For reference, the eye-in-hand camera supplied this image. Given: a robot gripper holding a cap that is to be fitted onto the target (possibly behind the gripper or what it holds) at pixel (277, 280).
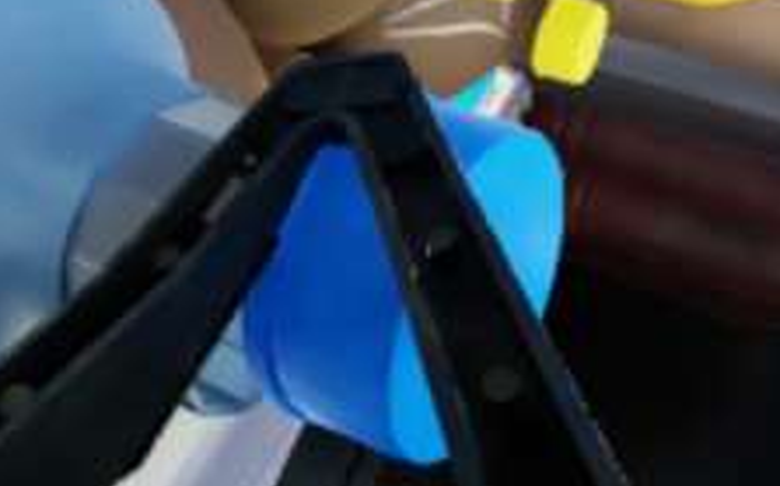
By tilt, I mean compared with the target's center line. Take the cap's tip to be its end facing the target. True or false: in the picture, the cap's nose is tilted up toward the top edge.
False
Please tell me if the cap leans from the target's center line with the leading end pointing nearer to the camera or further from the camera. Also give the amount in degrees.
further, 7°
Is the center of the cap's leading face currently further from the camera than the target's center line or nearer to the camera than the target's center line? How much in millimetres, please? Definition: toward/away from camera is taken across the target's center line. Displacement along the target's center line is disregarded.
further, 6.9 mm
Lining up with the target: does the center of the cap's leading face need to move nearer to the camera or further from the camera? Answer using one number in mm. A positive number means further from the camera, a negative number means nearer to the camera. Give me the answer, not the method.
-6.9
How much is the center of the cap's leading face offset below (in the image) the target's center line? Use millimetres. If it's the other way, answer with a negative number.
-7.0
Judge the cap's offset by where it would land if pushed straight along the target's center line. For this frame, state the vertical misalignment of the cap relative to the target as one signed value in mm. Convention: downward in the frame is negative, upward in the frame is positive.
+7.0 mm
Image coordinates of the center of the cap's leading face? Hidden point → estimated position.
(360, 254)
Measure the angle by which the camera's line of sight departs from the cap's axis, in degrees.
59°
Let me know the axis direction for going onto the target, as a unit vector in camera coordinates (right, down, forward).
[-0.87, -0.36, 0.33]
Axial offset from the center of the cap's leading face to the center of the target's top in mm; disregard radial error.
5.6 mm
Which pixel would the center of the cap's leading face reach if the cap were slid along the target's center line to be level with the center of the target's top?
(323, 238)
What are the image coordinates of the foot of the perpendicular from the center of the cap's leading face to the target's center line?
(316, 297)
